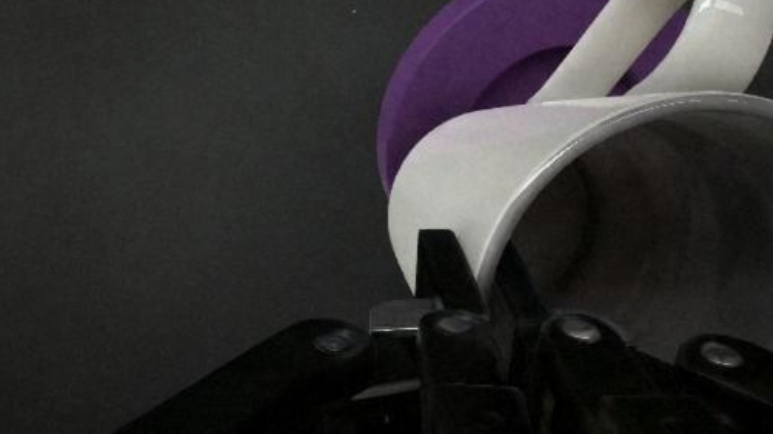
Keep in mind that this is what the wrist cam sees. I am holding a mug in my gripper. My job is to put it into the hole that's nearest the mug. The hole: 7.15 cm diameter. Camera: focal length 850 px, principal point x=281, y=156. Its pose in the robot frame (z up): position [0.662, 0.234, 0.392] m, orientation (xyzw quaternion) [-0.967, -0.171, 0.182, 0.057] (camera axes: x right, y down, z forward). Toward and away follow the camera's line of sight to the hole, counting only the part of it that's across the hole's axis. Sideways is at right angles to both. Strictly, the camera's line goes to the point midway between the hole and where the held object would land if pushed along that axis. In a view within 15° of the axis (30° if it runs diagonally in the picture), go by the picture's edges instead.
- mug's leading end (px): x=492, y=213
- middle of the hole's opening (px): x=554, y=141
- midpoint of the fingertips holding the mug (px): x=456, y=279
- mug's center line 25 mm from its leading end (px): x=516, y=227
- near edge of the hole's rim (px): x=494, y=77
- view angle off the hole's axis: 34 deg
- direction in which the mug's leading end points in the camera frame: [-0.04, -0.10, 0.99]
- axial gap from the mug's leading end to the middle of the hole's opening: 28 mm
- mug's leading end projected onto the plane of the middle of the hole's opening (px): x=462, y=177

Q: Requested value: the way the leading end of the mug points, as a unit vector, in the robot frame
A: [-0.44, 0.12, -0.89]

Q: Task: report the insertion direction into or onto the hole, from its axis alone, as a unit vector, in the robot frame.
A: [-0.59, 0.36, -0.72]

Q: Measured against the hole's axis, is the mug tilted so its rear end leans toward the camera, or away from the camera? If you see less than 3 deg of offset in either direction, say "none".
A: toward

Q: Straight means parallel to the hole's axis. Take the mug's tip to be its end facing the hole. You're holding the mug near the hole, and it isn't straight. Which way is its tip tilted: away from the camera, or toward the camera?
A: away
